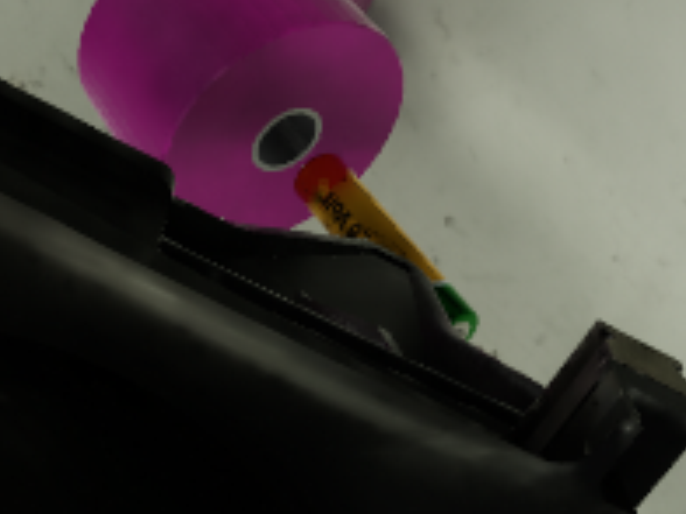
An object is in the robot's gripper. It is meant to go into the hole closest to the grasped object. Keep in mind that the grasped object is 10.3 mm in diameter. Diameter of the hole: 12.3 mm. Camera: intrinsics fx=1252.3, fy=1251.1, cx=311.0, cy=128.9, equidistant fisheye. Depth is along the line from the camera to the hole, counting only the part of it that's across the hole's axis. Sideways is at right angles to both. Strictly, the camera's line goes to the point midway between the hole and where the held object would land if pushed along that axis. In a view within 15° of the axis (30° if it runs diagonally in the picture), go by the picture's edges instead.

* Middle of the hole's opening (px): (287, 140)
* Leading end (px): (317, 174)
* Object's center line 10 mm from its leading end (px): (346, 209)
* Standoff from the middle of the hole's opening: 10.2 mm
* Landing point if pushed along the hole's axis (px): (288, 138)

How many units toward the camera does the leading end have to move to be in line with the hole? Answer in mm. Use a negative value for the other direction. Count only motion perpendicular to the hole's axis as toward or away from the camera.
-0.1

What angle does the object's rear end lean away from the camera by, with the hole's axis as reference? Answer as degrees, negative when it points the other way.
-3
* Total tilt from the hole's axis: 3°
